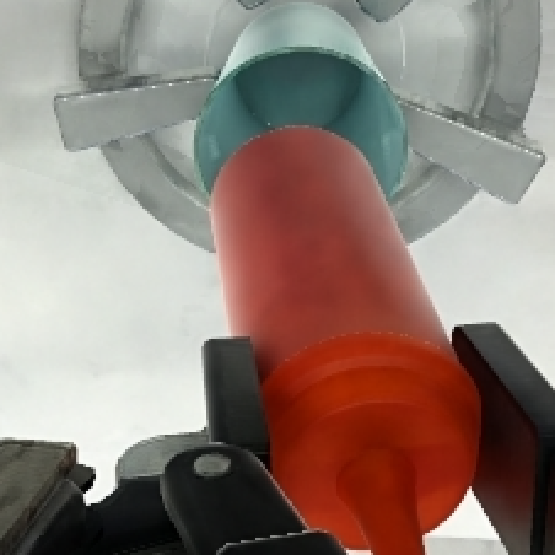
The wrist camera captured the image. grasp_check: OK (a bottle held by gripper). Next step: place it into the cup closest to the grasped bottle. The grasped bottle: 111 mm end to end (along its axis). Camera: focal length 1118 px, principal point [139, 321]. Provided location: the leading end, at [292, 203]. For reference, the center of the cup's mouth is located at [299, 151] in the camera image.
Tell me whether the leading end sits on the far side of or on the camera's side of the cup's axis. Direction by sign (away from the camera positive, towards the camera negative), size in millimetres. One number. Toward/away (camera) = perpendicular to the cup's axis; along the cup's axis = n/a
0.8
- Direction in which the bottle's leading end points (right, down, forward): [-0.01, -0.50, 0.86]
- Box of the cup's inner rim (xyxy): [198, 52, 402, 242]
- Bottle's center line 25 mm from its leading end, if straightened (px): [294, 254]
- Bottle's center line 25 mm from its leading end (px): [309, 257]
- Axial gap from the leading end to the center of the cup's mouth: 29.0 mm

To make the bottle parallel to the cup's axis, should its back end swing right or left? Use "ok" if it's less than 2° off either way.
Left
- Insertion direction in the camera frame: [0.11, -0.48, 0.87]

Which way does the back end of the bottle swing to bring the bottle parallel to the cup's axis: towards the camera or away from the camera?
Towards

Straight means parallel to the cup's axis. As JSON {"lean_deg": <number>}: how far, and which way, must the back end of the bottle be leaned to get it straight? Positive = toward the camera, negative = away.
{"lean_deg": 2}

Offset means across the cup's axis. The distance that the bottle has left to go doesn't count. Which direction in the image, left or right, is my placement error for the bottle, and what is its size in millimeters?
Left, 1.8 mm
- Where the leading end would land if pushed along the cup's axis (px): [291, 155]
